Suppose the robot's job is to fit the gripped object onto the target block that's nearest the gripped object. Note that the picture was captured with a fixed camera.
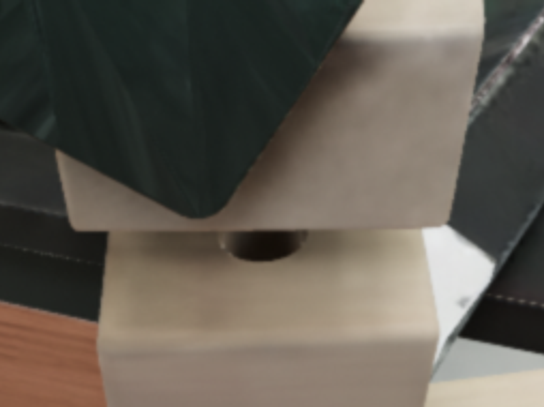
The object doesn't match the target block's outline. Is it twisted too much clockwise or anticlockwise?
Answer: clockwise
